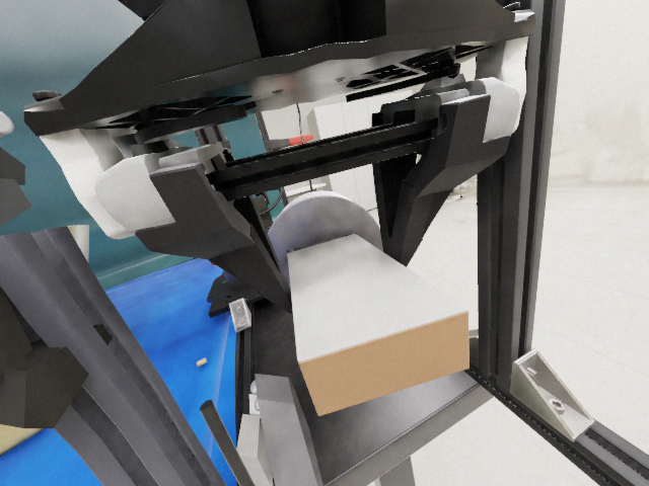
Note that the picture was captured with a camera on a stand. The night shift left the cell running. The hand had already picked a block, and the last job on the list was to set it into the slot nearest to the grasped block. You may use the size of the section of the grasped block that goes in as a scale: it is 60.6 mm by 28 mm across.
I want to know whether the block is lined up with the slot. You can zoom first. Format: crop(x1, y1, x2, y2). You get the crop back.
crop(190, 206, 470, 486)
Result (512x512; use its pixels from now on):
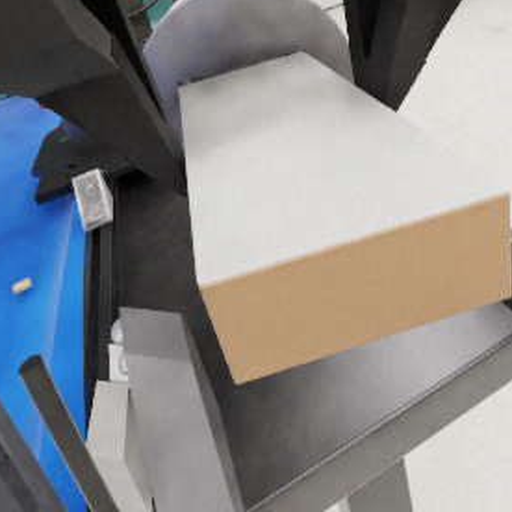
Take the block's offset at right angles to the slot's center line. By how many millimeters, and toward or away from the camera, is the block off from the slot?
1.7 mm toward the camera.
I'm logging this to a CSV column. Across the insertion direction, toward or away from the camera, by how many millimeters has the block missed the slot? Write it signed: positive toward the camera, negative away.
1.7
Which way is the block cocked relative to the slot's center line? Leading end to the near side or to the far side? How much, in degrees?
1° to the far side
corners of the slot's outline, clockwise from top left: (176, 82), (305, 49), (316, 106), (194, 136)
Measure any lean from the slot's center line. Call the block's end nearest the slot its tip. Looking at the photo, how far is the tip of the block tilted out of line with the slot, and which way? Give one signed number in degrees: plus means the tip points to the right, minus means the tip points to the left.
-7°
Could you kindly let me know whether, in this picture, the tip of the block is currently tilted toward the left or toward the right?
The tip is tilted toward the left.
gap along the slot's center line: 5.7 mm
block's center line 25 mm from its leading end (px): (260, 116)
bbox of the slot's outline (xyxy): [176, 49, 316, 136]
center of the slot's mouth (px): (248, 94)
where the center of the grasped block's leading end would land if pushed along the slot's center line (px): (247, 91)
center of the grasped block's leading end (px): (248, 95)
